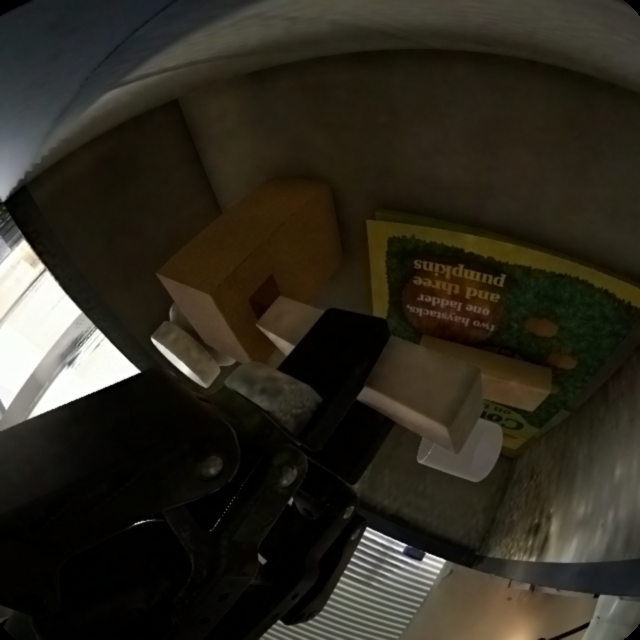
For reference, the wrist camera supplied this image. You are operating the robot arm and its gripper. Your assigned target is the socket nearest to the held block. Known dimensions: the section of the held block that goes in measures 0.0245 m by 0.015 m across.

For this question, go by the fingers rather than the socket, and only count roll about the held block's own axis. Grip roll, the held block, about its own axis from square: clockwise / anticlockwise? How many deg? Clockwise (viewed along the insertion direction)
6 degrees anticlockwise

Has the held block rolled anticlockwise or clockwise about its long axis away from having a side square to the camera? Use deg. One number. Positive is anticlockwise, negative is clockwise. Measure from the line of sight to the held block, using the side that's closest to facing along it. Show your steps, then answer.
Across its leading end, its midline runs from [272, 342] to [296, 314]
Square to the camera, that would run from [276, 345] to [292, 311]
So it's rolled about 17° clockwise
=> -17

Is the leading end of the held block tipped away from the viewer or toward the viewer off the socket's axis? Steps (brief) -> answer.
If it were straight, the held block would be seen about 58° from end-on
It's seen about 39° from end-on
Its rear end leans 58 - 39 = 19° toward the viewer, so its leading end points away from the viewer
=> away

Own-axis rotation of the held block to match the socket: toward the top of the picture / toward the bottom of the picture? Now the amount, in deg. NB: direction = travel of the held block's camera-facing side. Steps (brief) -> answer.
Across its leading end, its midline runs from [272, 342] to [296, 314]
Matched to the socket, that would run from [271, 341] to [297, 316]
So it's rolled about 8° toward the bottom of the picture
=> 8 degrees up

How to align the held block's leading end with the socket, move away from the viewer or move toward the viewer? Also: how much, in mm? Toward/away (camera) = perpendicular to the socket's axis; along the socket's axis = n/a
0.4 mm away

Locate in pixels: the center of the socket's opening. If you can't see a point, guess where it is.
[269, 307]

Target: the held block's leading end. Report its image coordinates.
[284, 328]

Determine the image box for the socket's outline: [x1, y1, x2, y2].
[247, 272, 288, 339]

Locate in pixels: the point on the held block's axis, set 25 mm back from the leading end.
[326, 349]

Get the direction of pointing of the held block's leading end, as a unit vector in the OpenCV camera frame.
[-0.65, -0.26, 0.71]

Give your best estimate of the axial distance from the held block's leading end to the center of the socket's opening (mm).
10.7

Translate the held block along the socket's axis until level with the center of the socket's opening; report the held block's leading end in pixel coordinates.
[264, 320]

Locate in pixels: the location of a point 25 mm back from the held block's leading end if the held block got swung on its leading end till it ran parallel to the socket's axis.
[339, 350]
